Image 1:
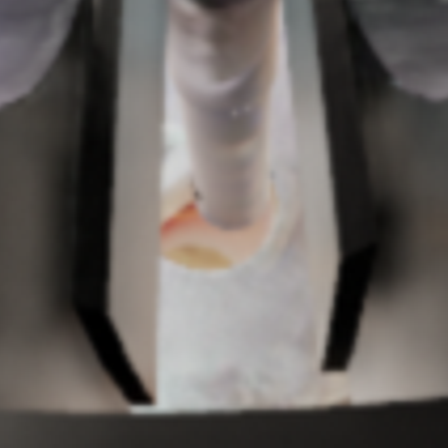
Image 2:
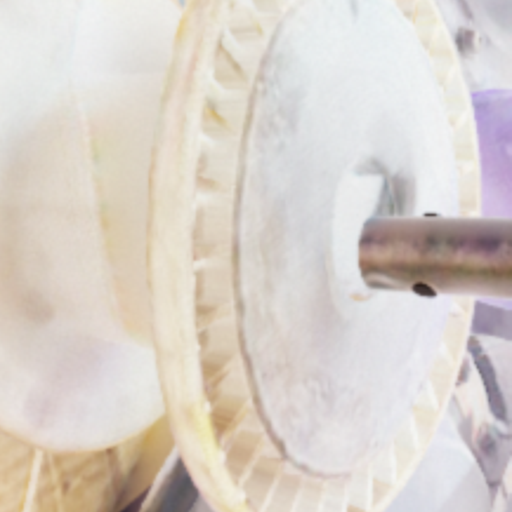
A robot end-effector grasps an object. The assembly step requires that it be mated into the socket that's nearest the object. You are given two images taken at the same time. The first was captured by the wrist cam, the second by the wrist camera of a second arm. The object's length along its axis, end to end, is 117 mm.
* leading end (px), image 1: (232, 196)
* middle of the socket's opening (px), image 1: (206, 203)
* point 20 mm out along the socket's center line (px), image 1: (211, 172)
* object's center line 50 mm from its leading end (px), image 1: (226, 108)
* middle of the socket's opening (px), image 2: (365, 231)
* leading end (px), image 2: (372, 252)
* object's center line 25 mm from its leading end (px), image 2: (477, 257)
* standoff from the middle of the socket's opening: 3.5 mm
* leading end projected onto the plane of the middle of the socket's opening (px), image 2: (358, 251)
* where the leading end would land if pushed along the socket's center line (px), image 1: (231, 201)

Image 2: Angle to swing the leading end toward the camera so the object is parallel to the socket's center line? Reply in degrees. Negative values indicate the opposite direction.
-2

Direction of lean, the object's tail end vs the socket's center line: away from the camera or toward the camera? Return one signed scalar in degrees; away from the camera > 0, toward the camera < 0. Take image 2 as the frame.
2

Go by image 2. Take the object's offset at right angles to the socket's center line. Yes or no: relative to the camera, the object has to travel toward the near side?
No

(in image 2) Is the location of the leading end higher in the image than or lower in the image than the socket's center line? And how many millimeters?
lower, 4.0 mm
